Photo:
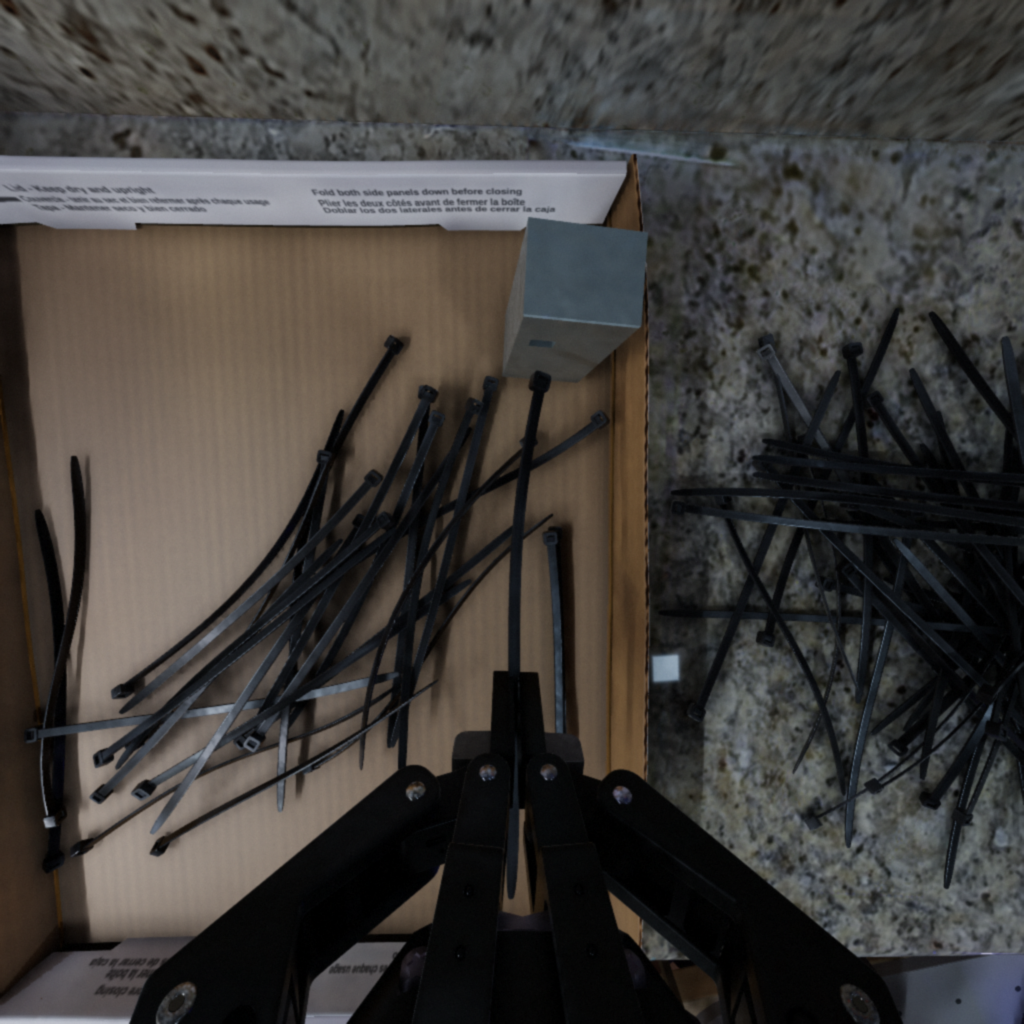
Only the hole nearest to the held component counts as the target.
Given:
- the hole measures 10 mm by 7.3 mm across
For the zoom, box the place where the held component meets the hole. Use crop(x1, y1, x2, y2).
crop(480, 330, 630, 480)
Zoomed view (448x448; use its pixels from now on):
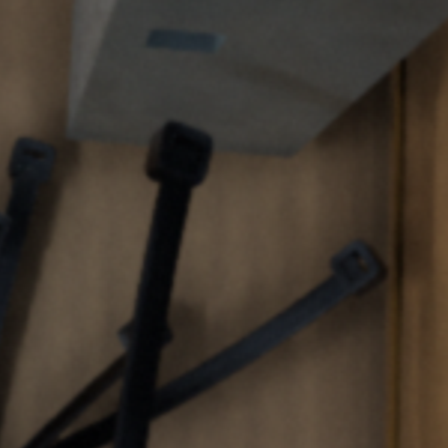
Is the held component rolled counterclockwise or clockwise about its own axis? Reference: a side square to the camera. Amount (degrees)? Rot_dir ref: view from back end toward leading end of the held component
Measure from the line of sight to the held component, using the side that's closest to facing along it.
Clockwise, 23.4 degrees
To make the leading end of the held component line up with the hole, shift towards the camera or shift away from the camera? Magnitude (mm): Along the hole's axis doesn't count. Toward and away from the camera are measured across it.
Away, 0.1 mm
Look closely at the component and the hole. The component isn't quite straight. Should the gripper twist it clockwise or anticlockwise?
anticlockwise
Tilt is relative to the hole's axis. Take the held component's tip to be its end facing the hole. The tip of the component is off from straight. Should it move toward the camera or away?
toward
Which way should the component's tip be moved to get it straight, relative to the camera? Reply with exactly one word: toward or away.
toward
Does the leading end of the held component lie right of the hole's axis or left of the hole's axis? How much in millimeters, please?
Right, 0.3 mm
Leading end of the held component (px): (182, 127)
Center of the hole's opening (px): (184, 41)
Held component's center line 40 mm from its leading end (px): (166, 424)
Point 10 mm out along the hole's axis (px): (180, 117)
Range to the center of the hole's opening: 17.6 cm
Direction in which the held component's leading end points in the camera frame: [0.06, -1.00, 0.05]
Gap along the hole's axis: 11.3 mm
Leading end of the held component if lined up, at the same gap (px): (180, 127)
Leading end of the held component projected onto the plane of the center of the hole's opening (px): (187, 40)
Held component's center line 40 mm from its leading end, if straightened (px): (165, 427)
